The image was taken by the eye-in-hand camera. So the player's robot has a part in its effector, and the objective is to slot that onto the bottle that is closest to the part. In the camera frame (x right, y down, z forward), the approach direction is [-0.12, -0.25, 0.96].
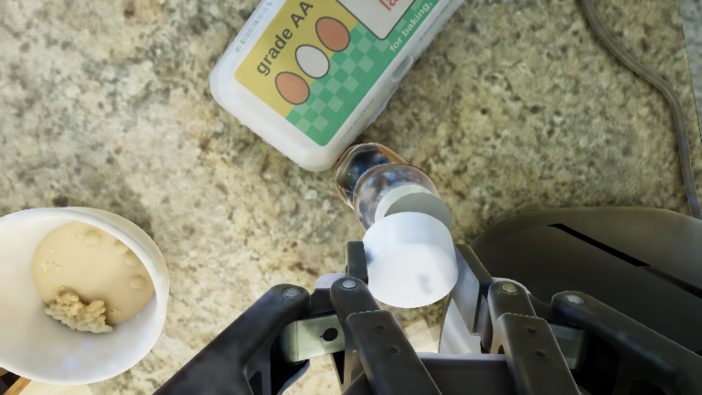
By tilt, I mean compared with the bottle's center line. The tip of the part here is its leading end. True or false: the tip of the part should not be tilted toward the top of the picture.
True
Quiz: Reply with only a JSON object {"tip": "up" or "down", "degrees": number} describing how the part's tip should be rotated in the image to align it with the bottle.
{"tip": "down", "degrees": 20}
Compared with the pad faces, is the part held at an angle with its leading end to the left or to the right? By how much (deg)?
Right, 1 degree
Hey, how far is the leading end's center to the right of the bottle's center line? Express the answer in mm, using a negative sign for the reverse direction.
-7.9
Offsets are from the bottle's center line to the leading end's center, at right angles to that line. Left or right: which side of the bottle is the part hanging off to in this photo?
left
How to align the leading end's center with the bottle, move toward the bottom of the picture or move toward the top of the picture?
Up
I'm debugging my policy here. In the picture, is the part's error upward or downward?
Downward
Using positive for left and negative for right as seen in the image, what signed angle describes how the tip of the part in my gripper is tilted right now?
-8°
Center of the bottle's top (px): (416, 227)
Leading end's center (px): (406, 247)
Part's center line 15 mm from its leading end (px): (409, 271)
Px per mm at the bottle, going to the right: 2.0
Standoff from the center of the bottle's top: 10.7 mm
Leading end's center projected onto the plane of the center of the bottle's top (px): (400, 238)
